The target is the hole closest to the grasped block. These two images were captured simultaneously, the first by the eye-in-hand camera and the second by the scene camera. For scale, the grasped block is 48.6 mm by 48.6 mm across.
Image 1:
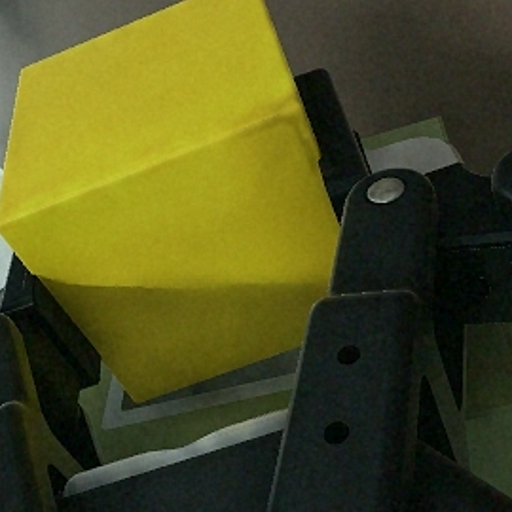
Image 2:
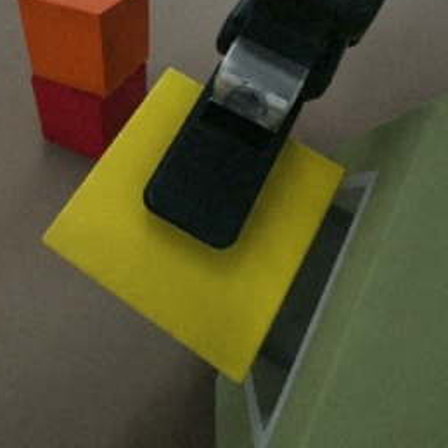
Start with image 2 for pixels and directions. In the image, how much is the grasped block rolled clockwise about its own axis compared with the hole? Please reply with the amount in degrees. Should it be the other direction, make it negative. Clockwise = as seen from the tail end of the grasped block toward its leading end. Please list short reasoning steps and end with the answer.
Across its leading end, its midline runs from [228, 360] to [316, 189]
Matched to the hole, that would run from [228, 356] to [320, 187]
So it's rolled about 9° counterclockwise
=> -9
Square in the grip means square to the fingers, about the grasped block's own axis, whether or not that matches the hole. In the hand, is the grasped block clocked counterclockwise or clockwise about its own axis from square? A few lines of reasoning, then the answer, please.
Across its leading end, its midline runs from [228, 360] to [316, 189]
Square in the fingers, that would run from [228, 359] to [317, 188]
So it's rolled about 2° counterclockwise
=> counterclockwise
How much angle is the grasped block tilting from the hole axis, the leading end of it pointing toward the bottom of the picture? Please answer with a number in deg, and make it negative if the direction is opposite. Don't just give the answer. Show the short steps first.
Leading end at [276, 268]
30 mm back along its center line: [179, 205]
If it were straight, that would be at [175, 213]
The difference has a component of 9.3 px toward the top of the picture
At about 3.78 px/mm, that's 9.3 / 3.78 = 2.5 mm
Its tail end leans asin(2.5 / 30) = 5° that way, so its leading end points toward the bottom of the picture
=> +5
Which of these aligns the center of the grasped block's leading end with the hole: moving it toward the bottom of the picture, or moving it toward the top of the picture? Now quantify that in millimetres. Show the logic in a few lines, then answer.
Leading end at [276, 268], hole at [294, 280]
Gap along the axis ≈ 5.3 mm
Pushed straight in, it lands at [295, 278]
Its miss has a component of 1.6 px toward the top of the picture
Scale that way ≈ 4.04 px/mm
Offset = 1.6 / 4.04 = 0.4 mm
=> 0.4 mm down
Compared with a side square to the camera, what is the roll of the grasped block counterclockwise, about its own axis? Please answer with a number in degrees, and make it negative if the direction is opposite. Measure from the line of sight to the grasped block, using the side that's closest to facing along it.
+6
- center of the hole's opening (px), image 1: [246, 291]
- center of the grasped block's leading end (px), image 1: [239, 274]
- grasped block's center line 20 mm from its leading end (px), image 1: [202, 205]
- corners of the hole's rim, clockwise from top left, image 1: [153, 245], [353, 189], [374, 354], [119, 412]
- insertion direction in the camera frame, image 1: [0.35, 0.73, 0.58]
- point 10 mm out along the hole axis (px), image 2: [259, 260]
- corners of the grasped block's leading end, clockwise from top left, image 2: [295, 202], [348, 169], [241, 387], [220, 343]
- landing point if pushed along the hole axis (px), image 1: [248, 292]
